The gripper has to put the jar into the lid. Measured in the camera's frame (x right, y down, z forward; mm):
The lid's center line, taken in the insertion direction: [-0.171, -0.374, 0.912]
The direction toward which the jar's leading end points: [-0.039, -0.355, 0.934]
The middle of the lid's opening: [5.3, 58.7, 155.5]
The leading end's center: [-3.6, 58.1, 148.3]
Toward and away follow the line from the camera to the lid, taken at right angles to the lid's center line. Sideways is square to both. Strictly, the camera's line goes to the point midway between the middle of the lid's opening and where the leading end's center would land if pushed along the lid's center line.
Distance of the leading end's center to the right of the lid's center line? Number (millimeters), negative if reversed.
-9.1
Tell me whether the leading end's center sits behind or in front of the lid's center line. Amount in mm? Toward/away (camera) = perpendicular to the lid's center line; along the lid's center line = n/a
5.1 mm in front
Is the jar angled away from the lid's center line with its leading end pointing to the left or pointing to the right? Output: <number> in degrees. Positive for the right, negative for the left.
7
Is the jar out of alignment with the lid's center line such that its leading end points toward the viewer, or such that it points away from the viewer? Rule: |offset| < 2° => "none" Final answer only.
Away
